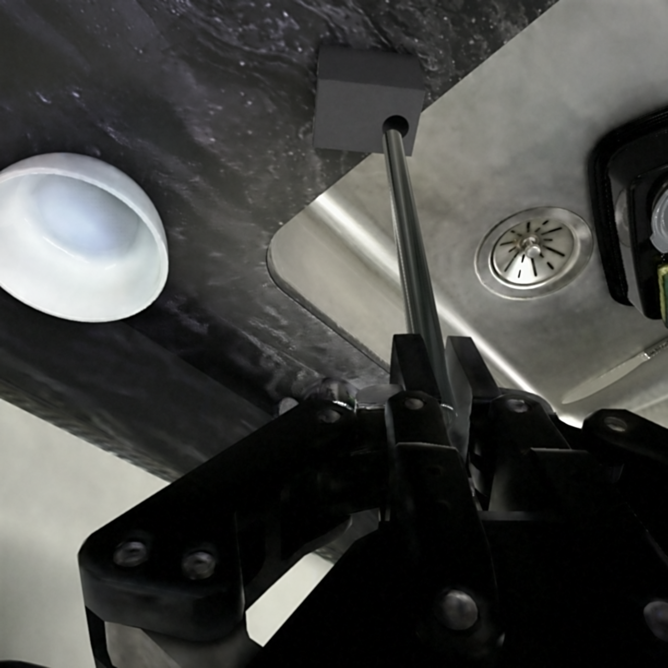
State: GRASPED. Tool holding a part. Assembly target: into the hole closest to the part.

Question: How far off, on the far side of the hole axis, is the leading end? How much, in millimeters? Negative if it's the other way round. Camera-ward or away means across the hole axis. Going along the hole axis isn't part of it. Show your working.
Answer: Leading end at [392, 139], hole at [395, 127]
Gap along the axis ≈ 6.4 mm
Pushed straight in, it lands at [391, 133]
Its miss has a component of 4.7 px away from the camera
Scale that way ≈ 1.76 px/mm
Offset = 4.7 / 1.76 = 2.7 mm
So: +2.7

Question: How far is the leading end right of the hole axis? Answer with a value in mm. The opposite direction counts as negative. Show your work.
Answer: Leading end at [392, 139], hole at [395, 127]
Gap along the axis ≈ 6.4 mm
Pushed straight in, it lands at [391, 133]
Its miss has a component of 5.0 px left
Scale that way ≈ 1.9 px/mm
Offset = 5.0 / 1.9 = 2.6 mm
So: -2.6

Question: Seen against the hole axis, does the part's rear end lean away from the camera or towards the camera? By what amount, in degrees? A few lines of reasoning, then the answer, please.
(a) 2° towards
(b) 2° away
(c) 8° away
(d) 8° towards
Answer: Leading end at [392, 139]
50 mm back along its center line: [398, 175]
If it were straight, that would be at [398, 189]
The difference has a component of 13.5 px towards the camera
At about 1.88 px/mm, that's 13.5 / 1.88 = 7.2 mm
Its rear end leans asin(7.2 / 50) = 8° that way, so its leading end points away from the camera
So: d

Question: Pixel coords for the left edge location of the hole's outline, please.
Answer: [382, 130]

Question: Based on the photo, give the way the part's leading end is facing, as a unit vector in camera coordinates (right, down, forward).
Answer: [0.02, -0.59, 0.81]

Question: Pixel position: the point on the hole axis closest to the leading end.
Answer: [396, 133]
